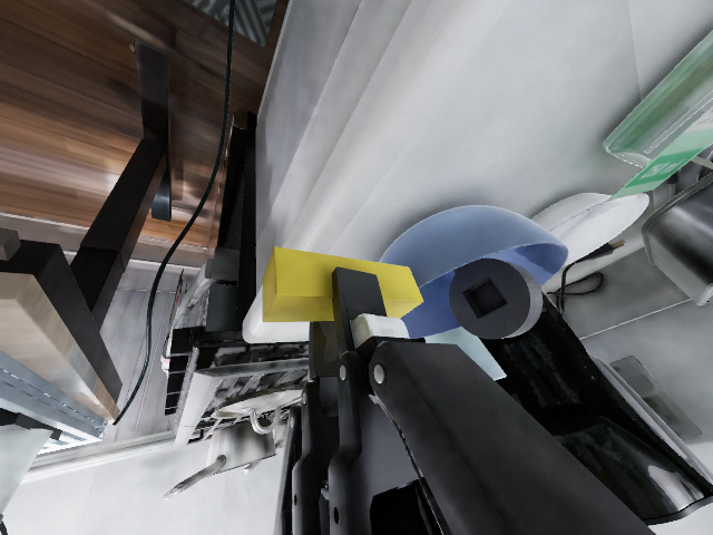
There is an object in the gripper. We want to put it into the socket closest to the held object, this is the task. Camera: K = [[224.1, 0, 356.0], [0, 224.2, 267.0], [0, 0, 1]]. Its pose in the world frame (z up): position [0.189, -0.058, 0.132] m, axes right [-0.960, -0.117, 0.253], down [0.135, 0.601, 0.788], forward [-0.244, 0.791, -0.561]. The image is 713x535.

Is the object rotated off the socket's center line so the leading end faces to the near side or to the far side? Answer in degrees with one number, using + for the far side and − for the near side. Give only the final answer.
0.1

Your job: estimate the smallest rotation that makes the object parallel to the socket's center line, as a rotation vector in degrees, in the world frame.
[0, -1, 1]

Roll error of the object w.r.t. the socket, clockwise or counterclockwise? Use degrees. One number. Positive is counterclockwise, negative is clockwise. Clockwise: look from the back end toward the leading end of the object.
-1.3

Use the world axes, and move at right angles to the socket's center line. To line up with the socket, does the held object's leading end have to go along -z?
Yes

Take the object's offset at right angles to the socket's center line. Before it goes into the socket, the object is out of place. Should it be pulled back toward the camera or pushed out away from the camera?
Pushed out

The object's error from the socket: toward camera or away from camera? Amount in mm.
Toward camera, 3.7 mm.

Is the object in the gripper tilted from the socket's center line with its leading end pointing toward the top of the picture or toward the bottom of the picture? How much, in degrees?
Down, 0.9°

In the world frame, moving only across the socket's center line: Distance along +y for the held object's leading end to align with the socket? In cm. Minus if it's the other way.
0.28

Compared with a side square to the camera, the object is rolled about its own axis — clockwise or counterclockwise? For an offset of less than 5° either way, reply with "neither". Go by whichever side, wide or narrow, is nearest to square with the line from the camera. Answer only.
Counterclockwise

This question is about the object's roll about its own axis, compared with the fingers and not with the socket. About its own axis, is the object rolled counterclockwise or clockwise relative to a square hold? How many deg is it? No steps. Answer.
Clockwise, 2.3°

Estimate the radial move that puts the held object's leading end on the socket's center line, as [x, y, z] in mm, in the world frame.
[1.1, 2.8, -2.2]

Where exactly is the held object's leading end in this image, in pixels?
(403, 294)

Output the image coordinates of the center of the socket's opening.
(483, 297)

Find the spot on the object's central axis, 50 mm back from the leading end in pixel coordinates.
(330, 289)

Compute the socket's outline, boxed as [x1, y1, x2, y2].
[462, 275, 507, 319]

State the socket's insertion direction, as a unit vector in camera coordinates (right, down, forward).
[0.85, 0.10, 0.52]

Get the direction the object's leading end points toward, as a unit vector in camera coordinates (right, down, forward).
[0.85, 0.11, 0.52]

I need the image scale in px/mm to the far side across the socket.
1.2

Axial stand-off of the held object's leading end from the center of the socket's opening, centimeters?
9.62 cm

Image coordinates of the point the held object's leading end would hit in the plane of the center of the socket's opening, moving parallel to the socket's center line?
(487, 297)
